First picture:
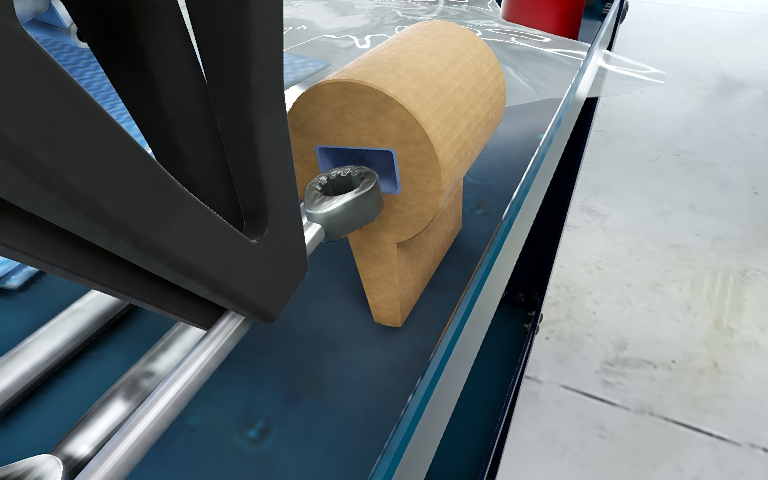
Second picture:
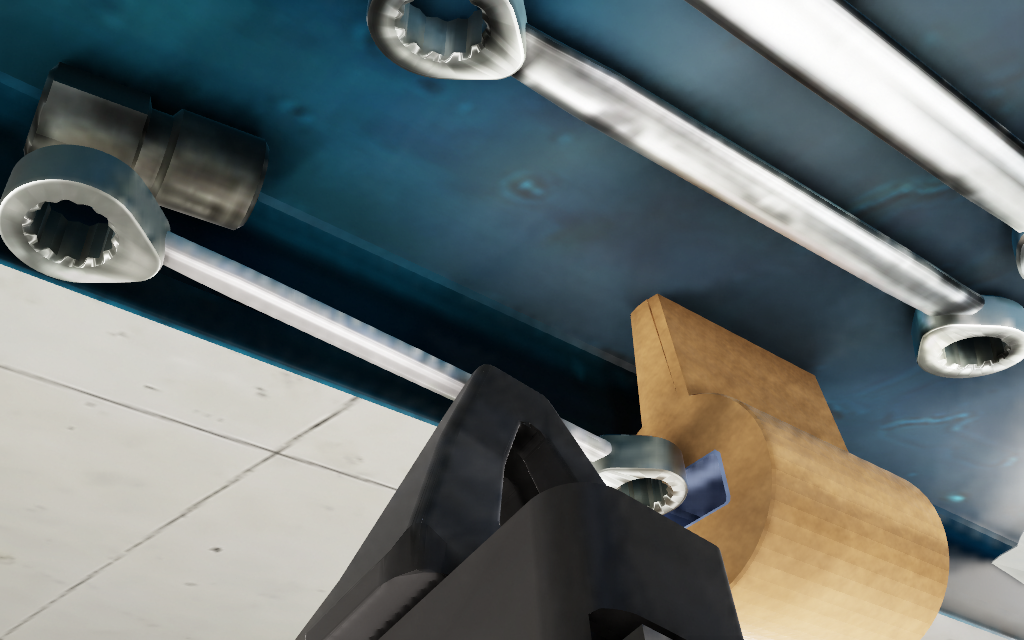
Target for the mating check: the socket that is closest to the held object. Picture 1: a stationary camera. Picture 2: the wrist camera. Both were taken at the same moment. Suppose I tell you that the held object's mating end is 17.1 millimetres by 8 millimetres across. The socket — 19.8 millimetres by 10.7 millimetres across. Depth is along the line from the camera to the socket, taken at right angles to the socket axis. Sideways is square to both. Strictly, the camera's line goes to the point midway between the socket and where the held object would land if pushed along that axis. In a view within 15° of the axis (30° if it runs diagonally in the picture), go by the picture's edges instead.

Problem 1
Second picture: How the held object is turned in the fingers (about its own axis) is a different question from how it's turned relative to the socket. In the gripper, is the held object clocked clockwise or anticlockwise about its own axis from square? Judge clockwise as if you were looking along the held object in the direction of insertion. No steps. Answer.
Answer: Clockwise
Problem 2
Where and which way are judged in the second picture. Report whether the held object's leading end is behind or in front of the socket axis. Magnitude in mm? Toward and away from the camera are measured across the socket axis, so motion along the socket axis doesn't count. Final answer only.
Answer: 2.0 mm behind
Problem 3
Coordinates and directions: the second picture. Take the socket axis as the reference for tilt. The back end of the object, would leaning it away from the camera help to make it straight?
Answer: No
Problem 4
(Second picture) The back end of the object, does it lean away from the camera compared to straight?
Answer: Yes
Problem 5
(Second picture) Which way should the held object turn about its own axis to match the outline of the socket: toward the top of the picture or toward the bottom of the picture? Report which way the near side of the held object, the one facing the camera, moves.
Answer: Down
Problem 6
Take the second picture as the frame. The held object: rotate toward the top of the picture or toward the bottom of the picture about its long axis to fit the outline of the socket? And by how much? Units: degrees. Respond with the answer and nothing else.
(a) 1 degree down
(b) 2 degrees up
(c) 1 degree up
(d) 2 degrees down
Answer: d
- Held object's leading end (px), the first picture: (360, 178)
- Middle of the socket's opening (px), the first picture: (357, 169)
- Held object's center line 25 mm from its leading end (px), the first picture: (307, 241)
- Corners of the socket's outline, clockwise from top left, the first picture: (317, 147), (392, 150), (398, 192), (326, 186)
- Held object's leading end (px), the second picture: (672, 492)
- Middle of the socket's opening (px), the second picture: (682, 499)
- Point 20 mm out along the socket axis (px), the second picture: (605, 469)
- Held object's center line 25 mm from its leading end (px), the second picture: (573, 447)
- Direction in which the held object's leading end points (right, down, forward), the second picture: [0.78, 0.40, 0.48]
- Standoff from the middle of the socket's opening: 1.2 mm
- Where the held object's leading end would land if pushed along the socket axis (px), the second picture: (676, 494)
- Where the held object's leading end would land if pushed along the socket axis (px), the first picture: (363, 176)
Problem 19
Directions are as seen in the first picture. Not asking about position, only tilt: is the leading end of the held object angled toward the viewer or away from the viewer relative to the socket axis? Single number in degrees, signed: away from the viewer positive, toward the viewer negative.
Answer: -2
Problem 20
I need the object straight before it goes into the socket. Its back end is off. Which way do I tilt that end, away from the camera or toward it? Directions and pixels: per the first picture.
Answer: Toward the camera.
